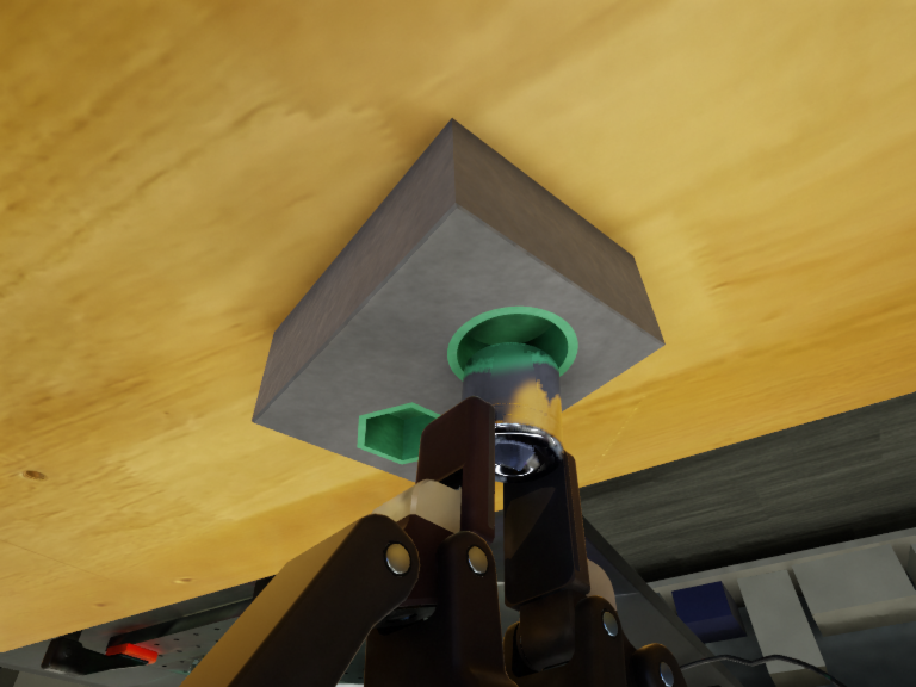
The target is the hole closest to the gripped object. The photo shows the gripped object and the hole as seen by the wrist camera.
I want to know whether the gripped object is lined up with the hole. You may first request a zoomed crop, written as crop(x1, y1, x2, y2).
crop(380, 230, 610, 460)
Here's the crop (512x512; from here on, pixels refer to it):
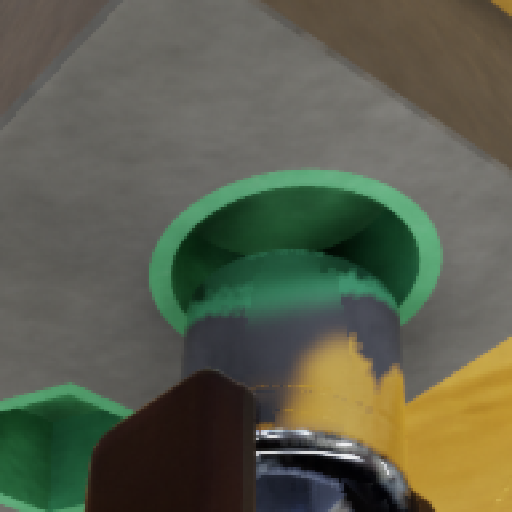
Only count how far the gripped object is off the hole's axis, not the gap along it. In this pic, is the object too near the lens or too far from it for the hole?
Too far
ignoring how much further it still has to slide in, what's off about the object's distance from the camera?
it's too far
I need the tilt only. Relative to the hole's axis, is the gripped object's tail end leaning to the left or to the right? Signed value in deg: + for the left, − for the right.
6
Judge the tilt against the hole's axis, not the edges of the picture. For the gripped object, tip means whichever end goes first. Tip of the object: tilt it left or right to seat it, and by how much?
Left by 6°
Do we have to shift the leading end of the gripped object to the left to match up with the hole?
No
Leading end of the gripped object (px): [292, 320]
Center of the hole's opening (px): [294, 274]
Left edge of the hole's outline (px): [171, 288]
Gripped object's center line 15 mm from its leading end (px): [290, 415]
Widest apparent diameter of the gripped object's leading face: 213 px
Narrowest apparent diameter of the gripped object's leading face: 136 px
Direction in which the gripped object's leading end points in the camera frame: [0.08, -0.73, 0.68]
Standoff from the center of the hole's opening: 0.0014 m
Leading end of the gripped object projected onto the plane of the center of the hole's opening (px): [291, 311]
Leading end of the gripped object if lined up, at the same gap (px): [295, 282]
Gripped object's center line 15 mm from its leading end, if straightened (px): [303, 415]
